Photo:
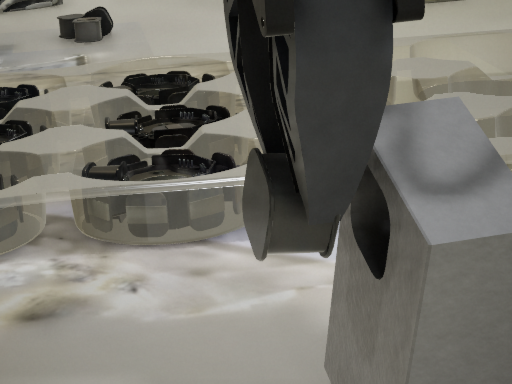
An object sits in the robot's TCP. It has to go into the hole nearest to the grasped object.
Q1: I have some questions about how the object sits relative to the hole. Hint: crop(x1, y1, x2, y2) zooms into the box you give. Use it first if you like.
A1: crop(220, 90, 500, 370)
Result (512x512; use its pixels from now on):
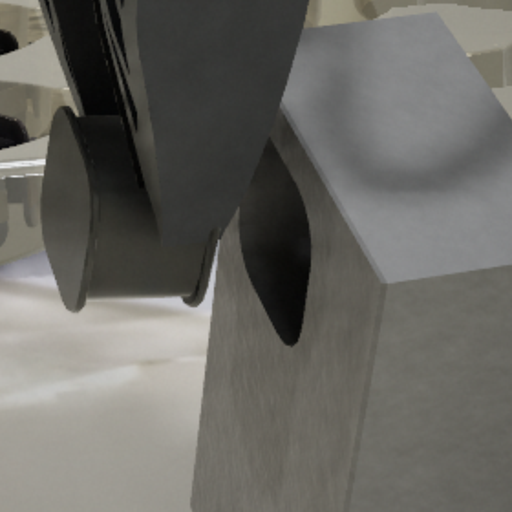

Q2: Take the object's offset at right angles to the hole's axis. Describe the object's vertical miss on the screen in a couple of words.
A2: Too far up

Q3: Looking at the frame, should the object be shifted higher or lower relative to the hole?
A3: Lower

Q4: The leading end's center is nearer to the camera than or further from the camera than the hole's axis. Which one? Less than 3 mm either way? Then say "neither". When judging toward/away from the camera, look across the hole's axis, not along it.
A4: nearer

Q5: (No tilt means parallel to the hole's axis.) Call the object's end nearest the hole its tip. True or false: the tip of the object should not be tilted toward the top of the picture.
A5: False

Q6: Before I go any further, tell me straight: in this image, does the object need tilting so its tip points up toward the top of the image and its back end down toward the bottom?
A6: Yes

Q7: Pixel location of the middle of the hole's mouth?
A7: [273, 236]

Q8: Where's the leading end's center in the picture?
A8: [197, 203]

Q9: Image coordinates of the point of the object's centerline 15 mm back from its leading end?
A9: [102, 207]

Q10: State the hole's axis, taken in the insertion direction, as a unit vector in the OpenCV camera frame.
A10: [0.96, -0.13, 0.24]

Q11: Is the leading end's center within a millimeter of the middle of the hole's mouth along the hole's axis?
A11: no

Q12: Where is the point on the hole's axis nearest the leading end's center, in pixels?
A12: [187, 248]

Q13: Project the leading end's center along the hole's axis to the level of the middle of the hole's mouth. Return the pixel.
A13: [285, 191]

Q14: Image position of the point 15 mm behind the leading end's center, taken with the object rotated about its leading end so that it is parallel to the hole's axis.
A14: [103, 217]
